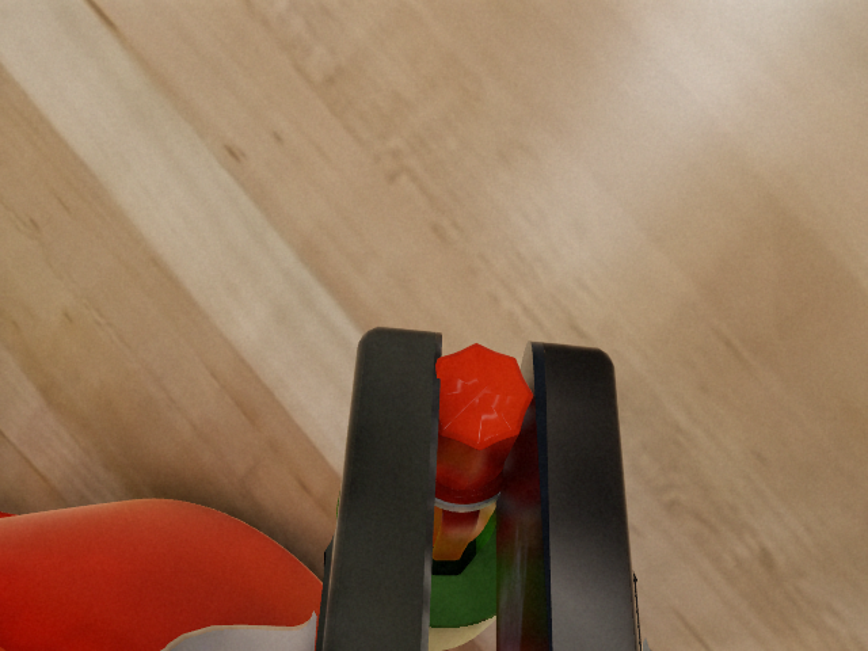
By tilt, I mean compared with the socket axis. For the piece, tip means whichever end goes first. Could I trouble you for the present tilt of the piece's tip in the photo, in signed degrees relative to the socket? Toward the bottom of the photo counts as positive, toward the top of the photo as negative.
-1.8°
